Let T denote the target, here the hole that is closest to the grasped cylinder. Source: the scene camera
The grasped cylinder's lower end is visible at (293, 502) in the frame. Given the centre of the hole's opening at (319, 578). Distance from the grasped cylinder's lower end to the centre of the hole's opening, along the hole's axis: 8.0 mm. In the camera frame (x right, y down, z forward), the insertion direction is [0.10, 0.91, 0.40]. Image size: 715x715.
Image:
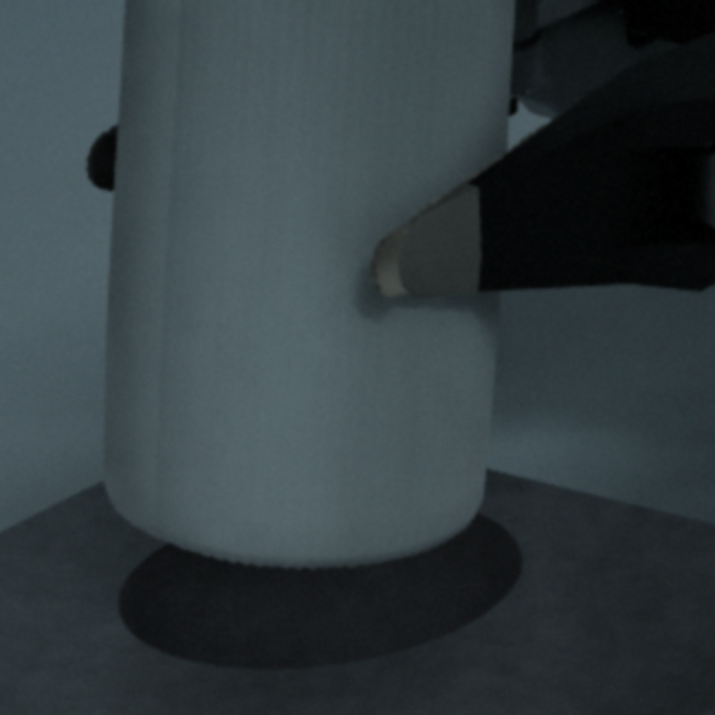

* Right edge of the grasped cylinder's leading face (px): (480, 507)
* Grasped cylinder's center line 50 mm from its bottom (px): (320, 18)
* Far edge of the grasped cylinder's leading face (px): (285, 431)
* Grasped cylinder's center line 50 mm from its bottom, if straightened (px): (236, 21)
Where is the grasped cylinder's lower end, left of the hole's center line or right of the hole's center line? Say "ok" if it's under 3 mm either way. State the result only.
ok
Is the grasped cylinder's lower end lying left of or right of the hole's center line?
Left
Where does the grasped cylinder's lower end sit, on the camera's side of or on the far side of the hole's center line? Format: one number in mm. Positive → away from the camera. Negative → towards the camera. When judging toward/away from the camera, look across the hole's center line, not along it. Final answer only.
1.4
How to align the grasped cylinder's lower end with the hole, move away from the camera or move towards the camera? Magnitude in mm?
Towards, 1.4 mm
